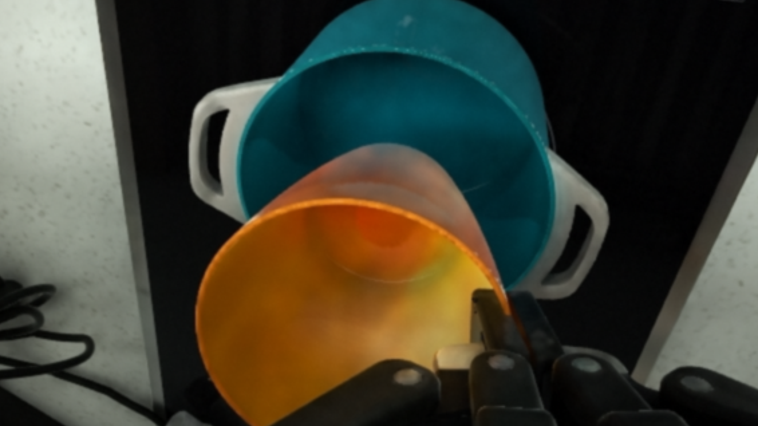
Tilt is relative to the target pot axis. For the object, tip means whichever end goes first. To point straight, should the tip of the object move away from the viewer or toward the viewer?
toward
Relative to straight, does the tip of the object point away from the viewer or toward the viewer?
away
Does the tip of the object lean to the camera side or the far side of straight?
It leans to the far side, by 9°.
